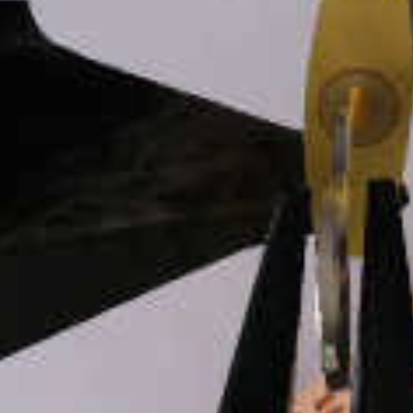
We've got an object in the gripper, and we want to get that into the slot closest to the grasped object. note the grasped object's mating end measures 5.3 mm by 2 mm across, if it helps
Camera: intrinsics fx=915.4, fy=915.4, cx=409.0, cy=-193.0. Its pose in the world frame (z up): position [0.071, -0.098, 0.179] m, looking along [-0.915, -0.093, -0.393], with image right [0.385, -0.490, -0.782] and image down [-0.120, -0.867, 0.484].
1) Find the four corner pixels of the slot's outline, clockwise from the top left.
(350, 87), (367, 88), (365, 129), (348, 128)
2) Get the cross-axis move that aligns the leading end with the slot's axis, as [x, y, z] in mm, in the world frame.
[0.6, -1.2, -1.1]
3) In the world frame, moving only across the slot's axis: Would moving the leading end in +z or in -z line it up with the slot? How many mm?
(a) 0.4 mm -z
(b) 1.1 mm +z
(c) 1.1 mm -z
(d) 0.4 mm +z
c
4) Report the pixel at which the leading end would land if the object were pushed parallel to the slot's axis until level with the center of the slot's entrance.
(346, 105)
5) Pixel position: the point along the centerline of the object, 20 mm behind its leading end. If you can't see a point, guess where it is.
(338, 209)
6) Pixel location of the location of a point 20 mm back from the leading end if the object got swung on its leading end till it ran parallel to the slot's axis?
(324, 192)
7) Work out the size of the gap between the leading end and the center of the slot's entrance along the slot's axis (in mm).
3.0
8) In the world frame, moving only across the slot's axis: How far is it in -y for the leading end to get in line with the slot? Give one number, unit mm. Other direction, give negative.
1.2
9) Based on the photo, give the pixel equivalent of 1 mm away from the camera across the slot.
6.6
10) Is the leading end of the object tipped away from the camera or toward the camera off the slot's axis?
toward
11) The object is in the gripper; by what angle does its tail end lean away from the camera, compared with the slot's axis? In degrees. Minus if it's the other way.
4.9
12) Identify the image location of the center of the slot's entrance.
(357, 108)
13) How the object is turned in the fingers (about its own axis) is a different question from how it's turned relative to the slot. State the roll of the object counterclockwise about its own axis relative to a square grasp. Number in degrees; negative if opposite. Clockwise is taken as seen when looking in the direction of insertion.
10.8
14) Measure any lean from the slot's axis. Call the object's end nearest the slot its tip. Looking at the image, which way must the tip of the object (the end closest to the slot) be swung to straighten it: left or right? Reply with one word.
right
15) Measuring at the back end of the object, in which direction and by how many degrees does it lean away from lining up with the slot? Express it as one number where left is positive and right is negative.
-6.1°
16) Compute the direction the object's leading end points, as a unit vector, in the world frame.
[-0.87, 0.13, -0.47]
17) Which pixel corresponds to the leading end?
(344, 114)
